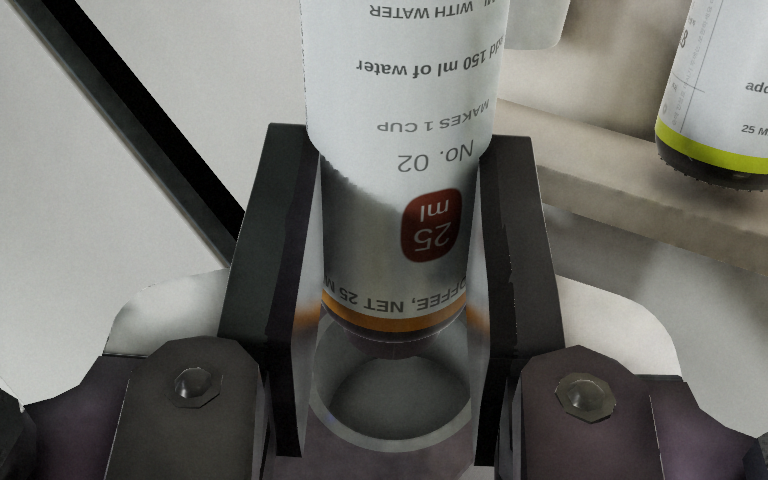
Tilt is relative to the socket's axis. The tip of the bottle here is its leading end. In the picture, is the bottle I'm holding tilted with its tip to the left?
Yes
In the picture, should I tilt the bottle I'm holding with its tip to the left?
No
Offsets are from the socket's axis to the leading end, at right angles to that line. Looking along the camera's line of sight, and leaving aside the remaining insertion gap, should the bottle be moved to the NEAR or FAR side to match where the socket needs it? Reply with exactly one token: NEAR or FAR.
NEAR
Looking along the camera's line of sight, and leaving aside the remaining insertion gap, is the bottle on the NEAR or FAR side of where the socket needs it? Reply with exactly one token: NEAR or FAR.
FAR
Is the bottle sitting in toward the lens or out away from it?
out
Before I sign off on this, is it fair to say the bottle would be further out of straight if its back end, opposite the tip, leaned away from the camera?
Yes
